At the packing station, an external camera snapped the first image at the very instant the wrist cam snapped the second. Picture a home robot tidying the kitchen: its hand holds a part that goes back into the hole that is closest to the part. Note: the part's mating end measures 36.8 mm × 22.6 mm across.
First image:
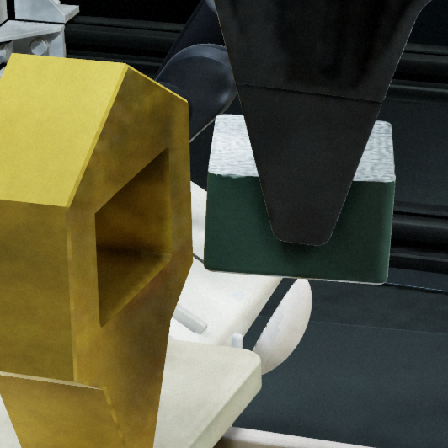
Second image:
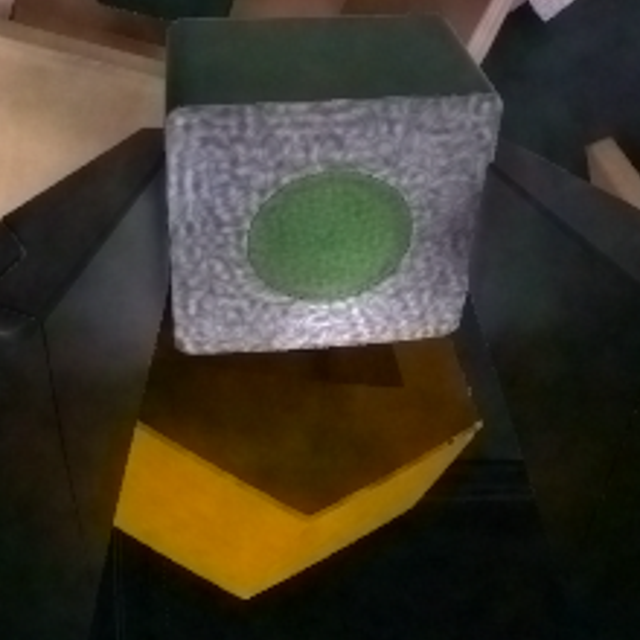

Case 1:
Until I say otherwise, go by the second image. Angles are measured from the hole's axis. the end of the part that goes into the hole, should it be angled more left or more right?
left

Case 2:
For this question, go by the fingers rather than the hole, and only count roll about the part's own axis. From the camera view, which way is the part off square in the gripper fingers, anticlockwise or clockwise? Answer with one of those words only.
anticlockwise

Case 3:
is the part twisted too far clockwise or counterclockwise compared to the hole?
clockwise

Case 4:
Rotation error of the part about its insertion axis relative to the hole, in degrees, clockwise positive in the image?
+1.5

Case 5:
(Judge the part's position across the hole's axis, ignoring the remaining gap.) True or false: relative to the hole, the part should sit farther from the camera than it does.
True

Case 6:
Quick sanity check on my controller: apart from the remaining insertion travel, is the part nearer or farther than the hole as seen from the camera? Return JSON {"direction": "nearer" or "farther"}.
{"direction": "nearer"}

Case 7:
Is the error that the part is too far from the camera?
No
